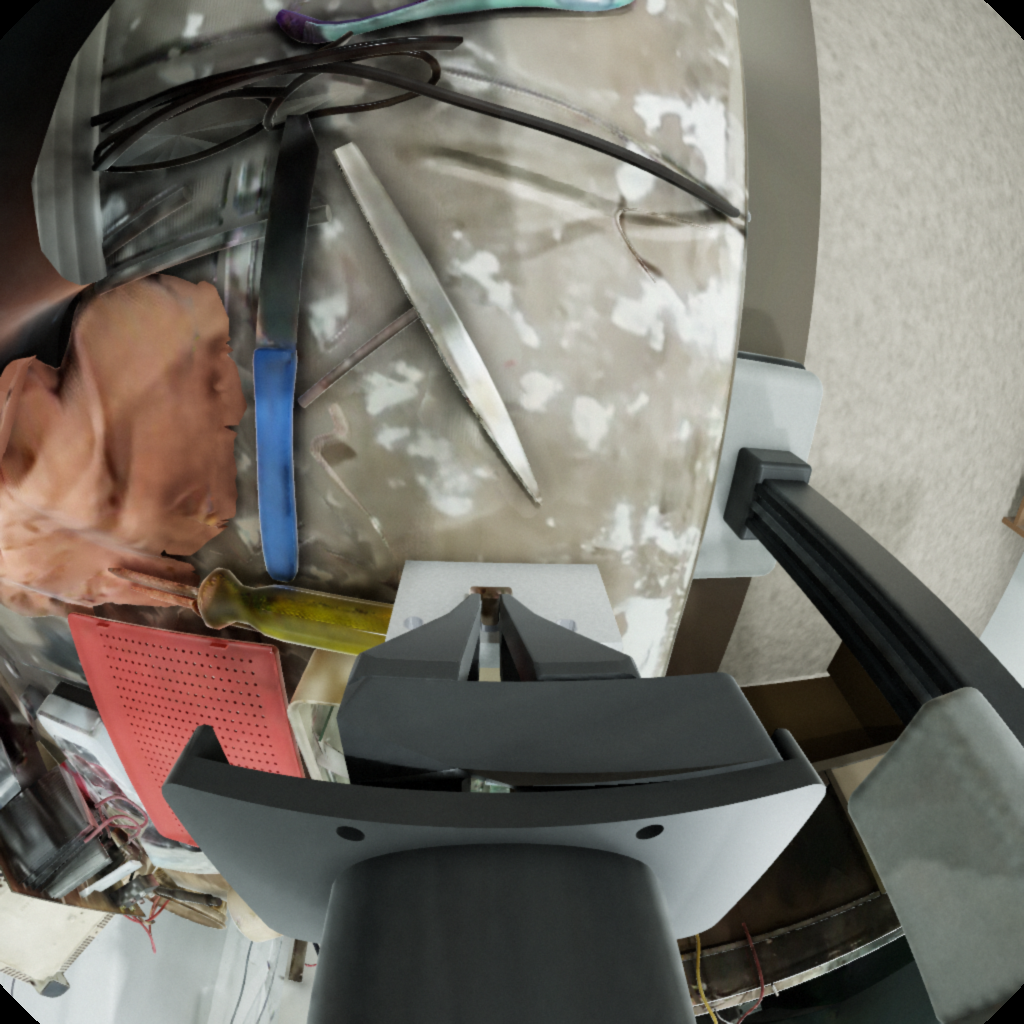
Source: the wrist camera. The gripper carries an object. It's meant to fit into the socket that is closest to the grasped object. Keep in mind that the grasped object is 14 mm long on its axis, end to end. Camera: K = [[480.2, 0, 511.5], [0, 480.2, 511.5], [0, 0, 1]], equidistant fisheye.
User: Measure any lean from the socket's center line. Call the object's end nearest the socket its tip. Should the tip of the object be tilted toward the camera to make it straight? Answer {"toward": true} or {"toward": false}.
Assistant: {"toward": true}

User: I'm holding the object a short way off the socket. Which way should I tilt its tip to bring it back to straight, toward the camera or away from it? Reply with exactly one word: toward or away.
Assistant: toward

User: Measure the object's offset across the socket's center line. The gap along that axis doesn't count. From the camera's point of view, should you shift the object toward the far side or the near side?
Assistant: The far side
